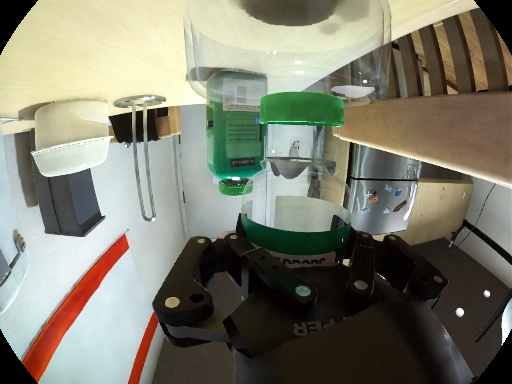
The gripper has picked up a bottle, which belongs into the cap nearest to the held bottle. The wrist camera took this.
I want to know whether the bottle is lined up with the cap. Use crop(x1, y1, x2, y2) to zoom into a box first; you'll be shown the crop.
crop(210, 70, 420, 280)
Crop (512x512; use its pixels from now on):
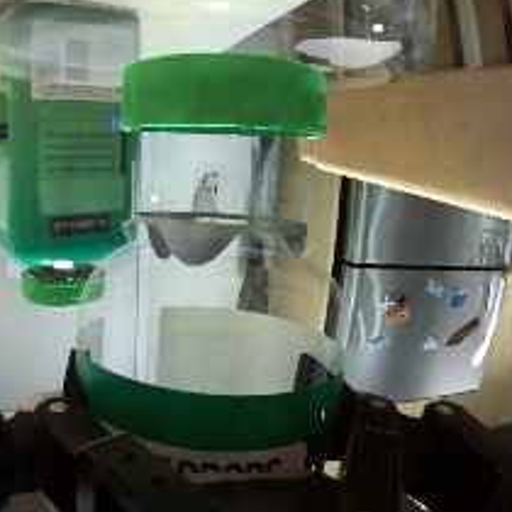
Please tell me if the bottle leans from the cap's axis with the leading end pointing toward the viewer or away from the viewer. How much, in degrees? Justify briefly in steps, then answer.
Leading end at x=222, y=165
50 mm back along its center line: x=212, y=337
If it were straight, that would be at x=212, y=333
The difference has a component of 4.9 px toward the viewer
At about 1.23 px/mm, that's 4.9 / 1.23 = 4.0 mm
Its back end leans asin(4.0 / 50) = 5° that way, so its leading end points away from the viewer
Final answer: Away, 5°
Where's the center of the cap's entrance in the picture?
x=223, y=129
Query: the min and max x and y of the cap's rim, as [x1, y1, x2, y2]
[127, 123, 320, 136]
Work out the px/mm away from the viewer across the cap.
0.1
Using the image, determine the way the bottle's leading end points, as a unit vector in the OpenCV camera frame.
[0.02, -0.97, -0.23]
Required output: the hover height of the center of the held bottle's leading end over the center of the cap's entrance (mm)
10.4 mm
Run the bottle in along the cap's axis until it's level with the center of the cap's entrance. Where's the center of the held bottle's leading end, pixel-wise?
x=224, y=129
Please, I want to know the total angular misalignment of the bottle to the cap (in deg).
5°
